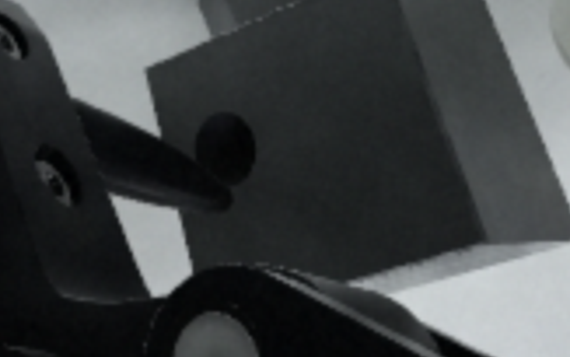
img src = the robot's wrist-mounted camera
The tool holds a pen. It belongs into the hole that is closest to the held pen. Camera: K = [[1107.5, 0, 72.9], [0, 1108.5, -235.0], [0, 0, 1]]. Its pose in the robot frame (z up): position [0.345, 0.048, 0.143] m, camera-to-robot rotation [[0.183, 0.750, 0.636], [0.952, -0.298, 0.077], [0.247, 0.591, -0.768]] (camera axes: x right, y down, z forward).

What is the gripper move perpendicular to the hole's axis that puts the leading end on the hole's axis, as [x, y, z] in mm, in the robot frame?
[-2.4, 0.9, -6.6]
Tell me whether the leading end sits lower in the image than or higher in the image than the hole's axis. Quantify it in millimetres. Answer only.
Lower, 6.7 mm
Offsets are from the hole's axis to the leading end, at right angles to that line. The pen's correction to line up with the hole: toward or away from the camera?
Away
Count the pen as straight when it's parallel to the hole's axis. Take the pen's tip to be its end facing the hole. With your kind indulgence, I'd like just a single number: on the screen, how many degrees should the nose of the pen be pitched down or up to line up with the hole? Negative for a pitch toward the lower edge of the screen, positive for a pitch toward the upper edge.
+10.4°
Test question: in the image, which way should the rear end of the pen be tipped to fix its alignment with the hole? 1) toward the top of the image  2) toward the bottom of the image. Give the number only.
2
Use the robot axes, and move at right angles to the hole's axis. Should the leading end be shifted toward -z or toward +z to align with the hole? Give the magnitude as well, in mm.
-z, 6.6 mm
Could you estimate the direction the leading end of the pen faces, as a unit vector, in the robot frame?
[0.88, 0.48, -0.09]
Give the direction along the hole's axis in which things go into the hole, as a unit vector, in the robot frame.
[0.79, 0.57, -0.22]
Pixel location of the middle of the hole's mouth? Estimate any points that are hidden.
(224, 149)
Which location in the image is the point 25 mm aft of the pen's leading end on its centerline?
(123, 159)
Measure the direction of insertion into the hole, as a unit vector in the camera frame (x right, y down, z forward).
[0.64, 0.29, 0.71]
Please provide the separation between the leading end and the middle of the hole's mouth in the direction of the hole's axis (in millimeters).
3.5 mm
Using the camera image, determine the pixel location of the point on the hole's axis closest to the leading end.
(211, 148)
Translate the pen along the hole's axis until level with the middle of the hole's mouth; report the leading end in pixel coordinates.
(236, 199)
